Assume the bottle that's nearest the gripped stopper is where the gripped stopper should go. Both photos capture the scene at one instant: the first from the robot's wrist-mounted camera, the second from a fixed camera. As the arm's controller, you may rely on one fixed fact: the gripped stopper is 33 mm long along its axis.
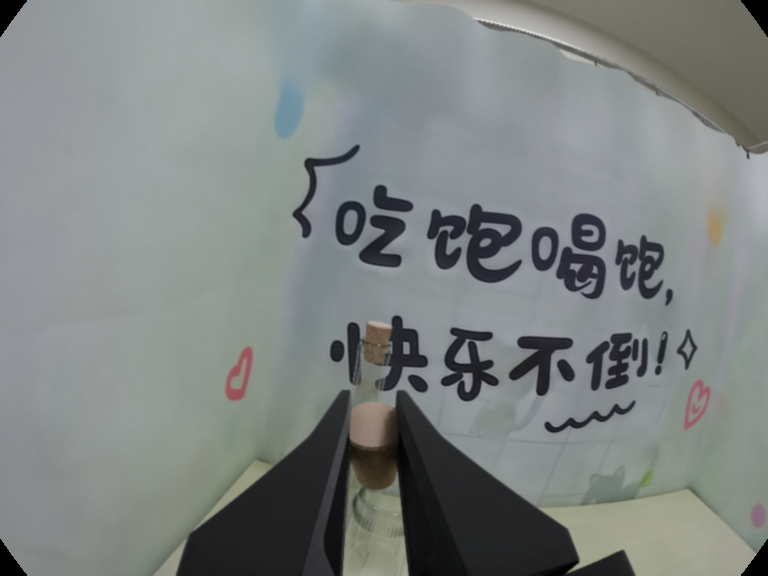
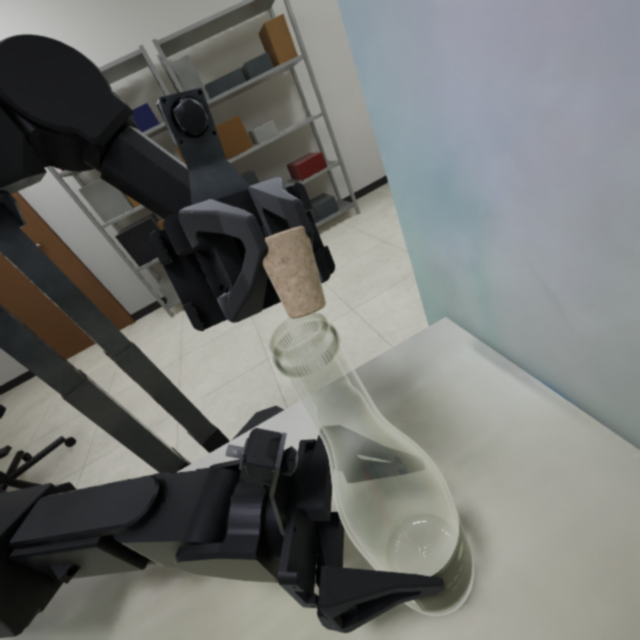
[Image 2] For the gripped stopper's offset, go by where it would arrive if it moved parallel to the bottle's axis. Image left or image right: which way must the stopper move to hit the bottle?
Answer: Image left

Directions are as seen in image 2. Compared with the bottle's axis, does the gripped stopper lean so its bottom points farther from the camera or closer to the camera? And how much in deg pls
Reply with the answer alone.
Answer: closer, 21°

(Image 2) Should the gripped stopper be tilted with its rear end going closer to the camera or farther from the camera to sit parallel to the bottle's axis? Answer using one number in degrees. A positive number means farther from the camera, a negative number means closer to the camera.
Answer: -21

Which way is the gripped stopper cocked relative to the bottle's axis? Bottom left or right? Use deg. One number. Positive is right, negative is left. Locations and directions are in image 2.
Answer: -8

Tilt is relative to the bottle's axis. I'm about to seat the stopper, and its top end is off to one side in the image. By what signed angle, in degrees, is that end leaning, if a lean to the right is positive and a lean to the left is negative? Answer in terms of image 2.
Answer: 8°
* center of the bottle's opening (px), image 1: x=392, y=491
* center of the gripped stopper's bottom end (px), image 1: x=376, y=474
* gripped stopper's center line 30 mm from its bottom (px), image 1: x=373, y=429
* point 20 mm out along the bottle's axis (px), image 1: x=402, y=455
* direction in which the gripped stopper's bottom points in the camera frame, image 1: [0.01, 0.91, 0.41]
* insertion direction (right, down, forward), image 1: [-0.18, 0.98, 0.08]
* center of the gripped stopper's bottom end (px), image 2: x=308, y=311
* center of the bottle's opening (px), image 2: x=296, y=330
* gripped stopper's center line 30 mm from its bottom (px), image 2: x=282, y=243
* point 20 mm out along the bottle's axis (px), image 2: x=275, y=294
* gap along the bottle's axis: 6.5 mm
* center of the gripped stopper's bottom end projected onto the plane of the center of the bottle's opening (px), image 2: x=314, y=323
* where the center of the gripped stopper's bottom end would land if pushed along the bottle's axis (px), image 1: x=373, y=485
